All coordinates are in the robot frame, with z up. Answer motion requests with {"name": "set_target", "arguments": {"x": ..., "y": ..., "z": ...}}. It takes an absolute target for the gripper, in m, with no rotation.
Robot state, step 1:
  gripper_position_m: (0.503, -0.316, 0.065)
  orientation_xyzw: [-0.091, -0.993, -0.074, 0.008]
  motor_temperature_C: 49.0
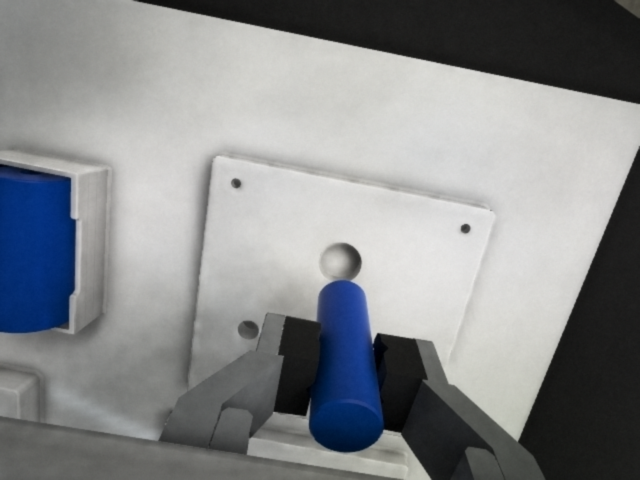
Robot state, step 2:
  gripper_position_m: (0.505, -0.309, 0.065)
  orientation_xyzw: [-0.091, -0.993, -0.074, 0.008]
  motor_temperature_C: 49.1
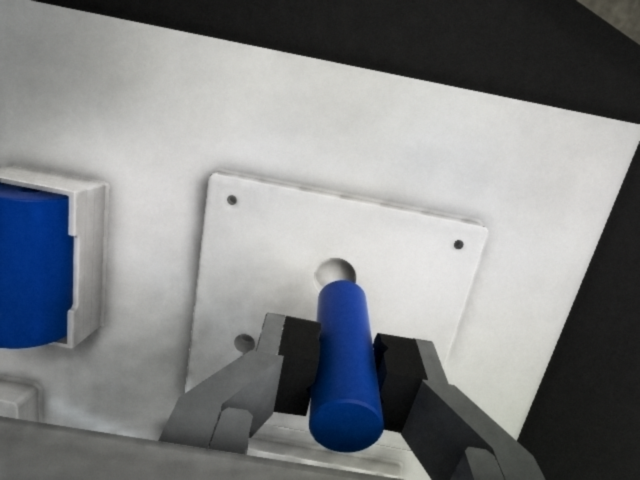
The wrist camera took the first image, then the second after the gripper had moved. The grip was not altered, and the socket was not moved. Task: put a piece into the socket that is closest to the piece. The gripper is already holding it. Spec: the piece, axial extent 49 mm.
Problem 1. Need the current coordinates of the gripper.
(0.505, -0.309, 0.065)

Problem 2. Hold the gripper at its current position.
{"name": "set_target", "arguments": {"x": 0.505, "y": -0.309, "z": 0.065}}

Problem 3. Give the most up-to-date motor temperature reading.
49.1 C
